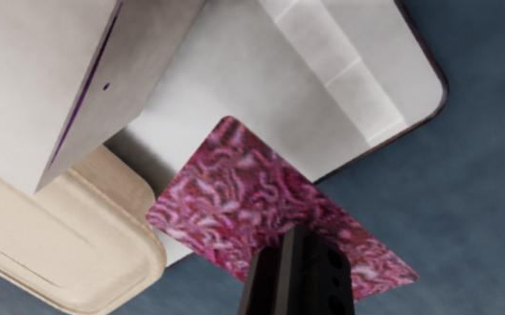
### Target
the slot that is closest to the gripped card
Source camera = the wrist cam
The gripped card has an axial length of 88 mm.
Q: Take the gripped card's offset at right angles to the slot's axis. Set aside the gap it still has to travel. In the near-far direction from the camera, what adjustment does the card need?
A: Move it nearer the camera.
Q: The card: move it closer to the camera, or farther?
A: Closer
